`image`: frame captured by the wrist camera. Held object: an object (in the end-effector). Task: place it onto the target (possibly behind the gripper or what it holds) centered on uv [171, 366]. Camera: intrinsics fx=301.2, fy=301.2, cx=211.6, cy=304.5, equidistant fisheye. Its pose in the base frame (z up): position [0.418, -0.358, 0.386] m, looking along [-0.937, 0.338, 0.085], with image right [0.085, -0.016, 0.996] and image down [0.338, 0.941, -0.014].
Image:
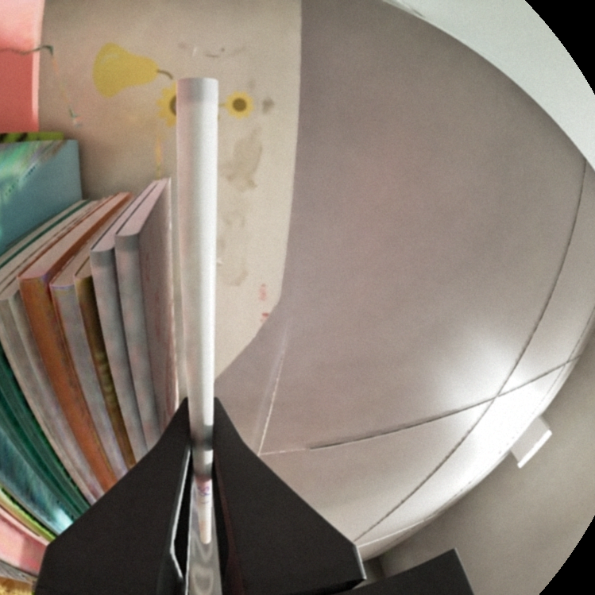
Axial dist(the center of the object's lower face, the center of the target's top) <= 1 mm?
no
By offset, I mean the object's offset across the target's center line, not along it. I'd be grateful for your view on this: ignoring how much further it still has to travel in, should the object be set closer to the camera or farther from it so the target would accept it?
farther
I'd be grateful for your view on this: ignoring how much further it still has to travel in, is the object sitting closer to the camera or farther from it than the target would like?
closer
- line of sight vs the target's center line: 86.9°
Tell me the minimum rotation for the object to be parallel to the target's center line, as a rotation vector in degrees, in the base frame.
[-1, -3, 0]
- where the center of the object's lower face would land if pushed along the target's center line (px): (167, 336)
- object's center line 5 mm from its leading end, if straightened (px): (205, 335)
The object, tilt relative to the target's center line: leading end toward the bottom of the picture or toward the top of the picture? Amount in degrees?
up, 0.9°
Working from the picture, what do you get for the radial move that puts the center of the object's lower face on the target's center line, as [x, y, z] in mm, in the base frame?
[-19.6, 30.5, 0.0]
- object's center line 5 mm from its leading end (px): (205, 335)
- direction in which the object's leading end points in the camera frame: [-1.00, 0.01, -0.03]
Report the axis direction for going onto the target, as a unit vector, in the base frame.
[0.00, 0.00, -1.00]
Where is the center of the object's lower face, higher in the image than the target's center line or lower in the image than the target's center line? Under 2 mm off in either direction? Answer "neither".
higher
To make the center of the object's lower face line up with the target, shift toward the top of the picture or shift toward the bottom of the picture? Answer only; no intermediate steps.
down
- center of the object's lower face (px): (196, 335)
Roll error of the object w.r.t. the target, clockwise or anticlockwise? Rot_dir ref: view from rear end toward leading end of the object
anticlockwise
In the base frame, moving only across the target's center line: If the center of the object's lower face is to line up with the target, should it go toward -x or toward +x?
-x
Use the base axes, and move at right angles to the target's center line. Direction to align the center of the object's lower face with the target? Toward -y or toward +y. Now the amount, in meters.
+y, 0.031 m
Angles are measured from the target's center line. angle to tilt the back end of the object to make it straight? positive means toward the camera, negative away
-3.2°
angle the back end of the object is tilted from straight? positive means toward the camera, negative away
+3.2°
